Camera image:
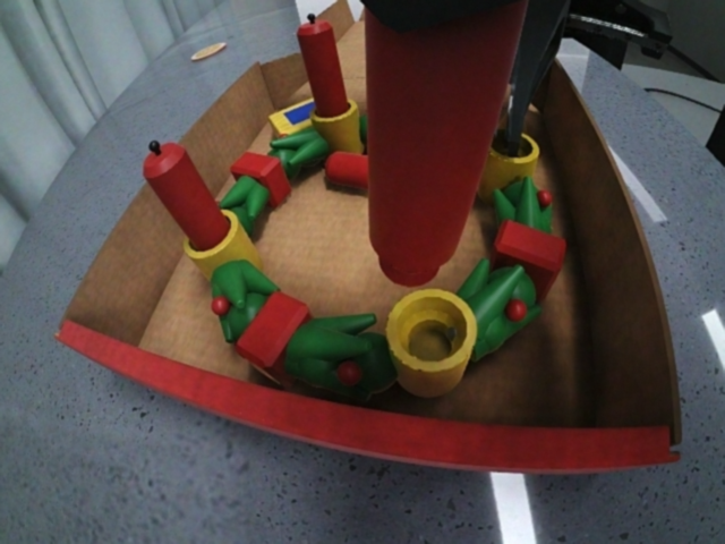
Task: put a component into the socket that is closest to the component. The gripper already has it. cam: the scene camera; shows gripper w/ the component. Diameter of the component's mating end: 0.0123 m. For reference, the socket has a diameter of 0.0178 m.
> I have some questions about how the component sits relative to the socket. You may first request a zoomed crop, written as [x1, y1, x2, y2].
[180, 30, 630, 480]
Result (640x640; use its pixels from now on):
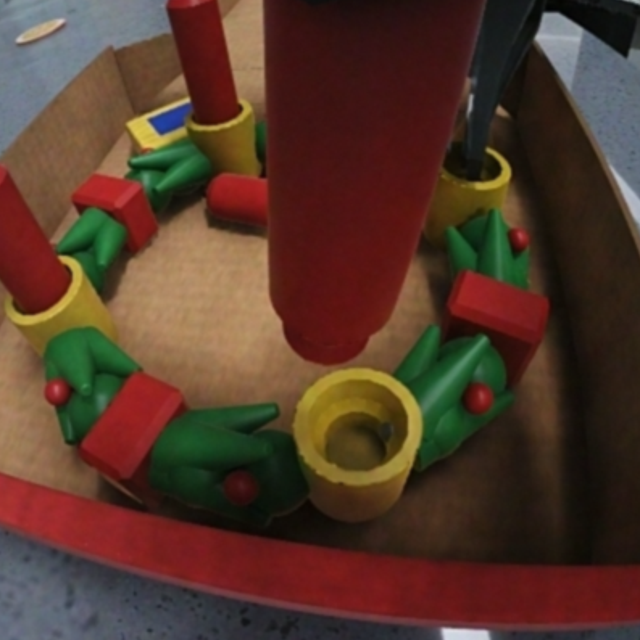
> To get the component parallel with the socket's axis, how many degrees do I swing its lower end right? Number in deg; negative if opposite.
7
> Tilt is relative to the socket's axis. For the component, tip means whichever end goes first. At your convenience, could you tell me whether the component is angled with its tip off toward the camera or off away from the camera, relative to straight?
Away
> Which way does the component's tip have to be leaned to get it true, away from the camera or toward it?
Toward
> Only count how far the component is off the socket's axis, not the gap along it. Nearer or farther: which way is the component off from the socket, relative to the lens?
Farther
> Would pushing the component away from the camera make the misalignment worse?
Yes
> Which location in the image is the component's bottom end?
(325, 331)
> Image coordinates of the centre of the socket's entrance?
(357, 423)
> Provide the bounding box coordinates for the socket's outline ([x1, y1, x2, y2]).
[307, 379, 407, 470]
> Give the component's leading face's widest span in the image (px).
85 px
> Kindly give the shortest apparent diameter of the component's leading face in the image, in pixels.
72 px
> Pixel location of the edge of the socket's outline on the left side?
(306, 422)
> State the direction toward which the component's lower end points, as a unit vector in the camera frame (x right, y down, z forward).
[0.02, 0.50, 0.86]
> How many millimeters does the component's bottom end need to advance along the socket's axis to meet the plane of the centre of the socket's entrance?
25.2 mm
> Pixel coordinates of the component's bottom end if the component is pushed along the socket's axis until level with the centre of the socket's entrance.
(329, 411)
